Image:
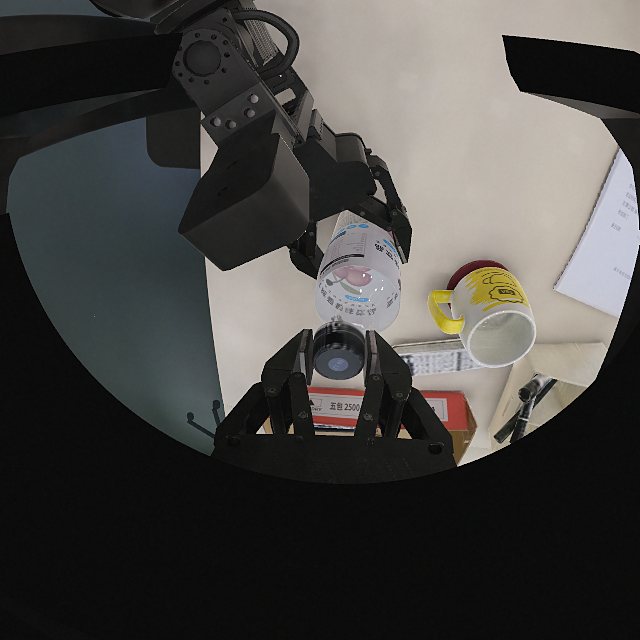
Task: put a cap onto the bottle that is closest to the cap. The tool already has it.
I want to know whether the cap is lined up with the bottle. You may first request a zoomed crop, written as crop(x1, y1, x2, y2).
crop(290, 290, 390, 390)
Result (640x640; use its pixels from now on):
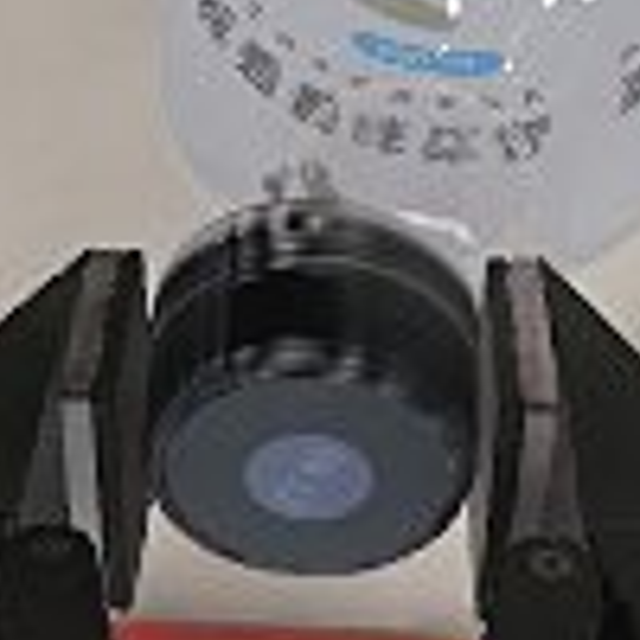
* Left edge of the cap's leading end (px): x=149, y=304
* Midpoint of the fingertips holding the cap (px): x=313, y=371
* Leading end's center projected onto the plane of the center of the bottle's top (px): x=326, y=257
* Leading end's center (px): x=315, y=320
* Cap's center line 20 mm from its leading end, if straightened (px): x=288, y=468
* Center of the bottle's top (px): x=394, y=305
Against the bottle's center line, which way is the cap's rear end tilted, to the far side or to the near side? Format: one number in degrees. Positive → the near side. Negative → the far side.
-1.5
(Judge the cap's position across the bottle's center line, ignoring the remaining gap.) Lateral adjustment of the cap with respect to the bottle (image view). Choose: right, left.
Right
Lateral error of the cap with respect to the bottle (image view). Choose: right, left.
Left
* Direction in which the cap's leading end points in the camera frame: [0.08, -0.65, 0.76]
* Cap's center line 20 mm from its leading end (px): x=307, y=475
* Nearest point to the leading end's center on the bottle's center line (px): x=385, y=369
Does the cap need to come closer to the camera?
No.
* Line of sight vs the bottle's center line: 41.5°
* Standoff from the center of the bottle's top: 9 mm
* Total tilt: 5.4°
